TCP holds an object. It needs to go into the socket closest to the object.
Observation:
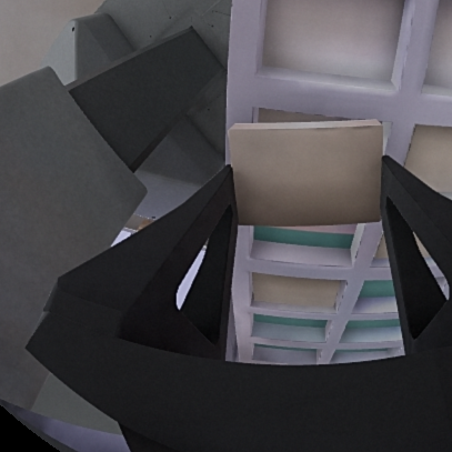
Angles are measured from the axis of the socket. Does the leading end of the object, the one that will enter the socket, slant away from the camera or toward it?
away
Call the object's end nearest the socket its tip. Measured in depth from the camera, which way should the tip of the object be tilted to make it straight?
Toward the camera
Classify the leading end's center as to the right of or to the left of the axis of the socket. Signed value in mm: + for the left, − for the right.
3.9
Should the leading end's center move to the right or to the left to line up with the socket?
right
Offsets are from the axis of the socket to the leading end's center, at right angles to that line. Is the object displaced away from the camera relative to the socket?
No
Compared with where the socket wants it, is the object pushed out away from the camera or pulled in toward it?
Pulled in
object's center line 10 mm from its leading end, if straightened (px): (306, 186)
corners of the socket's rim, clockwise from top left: (253, 107), (392, 122), (372, 200), (249, 188)
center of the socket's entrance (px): (317, 159)
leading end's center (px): (307, 170)
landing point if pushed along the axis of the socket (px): (308, 149)
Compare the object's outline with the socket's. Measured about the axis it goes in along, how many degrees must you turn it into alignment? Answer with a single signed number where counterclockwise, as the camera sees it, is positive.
-9 degrees
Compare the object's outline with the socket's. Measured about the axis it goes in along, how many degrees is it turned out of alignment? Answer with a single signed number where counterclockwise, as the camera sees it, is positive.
+9 degrees
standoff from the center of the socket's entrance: 15.7 mm
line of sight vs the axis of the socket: 32 degrees
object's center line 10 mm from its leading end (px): (307, 180)
